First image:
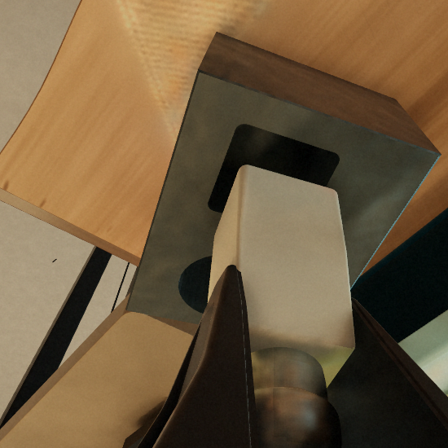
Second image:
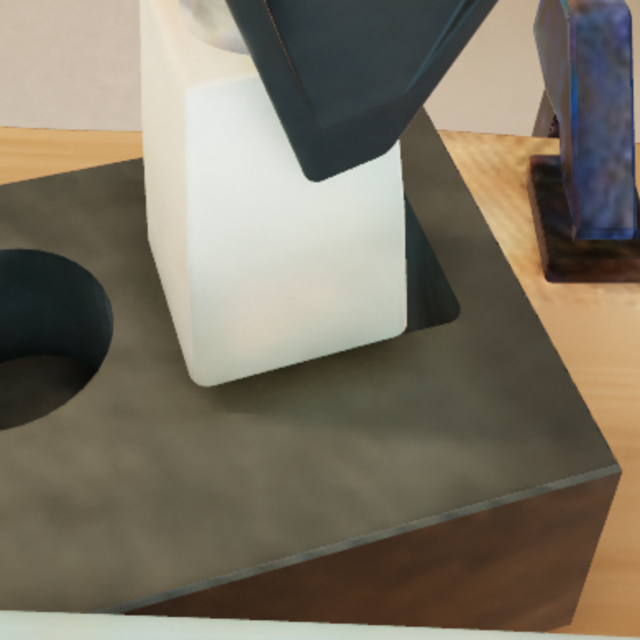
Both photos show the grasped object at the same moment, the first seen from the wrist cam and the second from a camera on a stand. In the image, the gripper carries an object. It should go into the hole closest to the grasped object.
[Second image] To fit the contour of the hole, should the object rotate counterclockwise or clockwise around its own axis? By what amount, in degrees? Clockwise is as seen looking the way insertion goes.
Clockwise, 2°
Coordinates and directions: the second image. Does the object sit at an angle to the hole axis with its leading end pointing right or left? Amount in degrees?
Right, 1°
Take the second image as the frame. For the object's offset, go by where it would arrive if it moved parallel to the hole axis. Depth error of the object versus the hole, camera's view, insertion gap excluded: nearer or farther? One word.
nearer
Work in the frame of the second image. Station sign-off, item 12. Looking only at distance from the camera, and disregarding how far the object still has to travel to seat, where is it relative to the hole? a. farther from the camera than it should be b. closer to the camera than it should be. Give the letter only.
b
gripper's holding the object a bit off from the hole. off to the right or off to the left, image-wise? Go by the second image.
to the left
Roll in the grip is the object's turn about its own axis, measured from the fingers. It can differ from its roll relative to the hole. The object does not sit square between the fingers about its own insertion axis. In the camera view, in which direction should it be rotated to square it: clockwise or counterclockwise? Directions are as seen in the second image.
Clockwise
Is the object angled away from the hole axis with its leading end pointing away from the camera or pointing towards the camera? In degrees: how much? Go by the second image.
Towards, 1°
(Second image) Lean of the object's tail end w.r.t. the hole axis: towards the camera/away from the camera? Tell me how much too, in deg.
Away, 1°
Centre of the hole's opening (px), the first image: (272, 182)
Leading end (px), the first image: (274, 215)
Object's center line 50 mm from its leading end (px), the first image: (275, 350)
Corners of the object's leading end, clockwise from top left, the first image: (241, 161), (339, 189), (302, 260), (212, 238)
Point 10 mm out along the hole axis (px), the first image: (273, 200)
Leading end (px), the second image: (273, 282)
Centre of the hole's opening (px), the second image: (326, 261)
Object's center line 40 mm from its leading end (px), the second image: (265, 97)
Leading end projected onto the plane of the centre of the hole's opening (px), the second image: (274, 295)
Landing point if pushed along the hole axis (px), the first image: (274, 209)
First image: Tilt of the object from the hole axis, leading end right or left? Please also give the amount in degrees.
Right, 1°
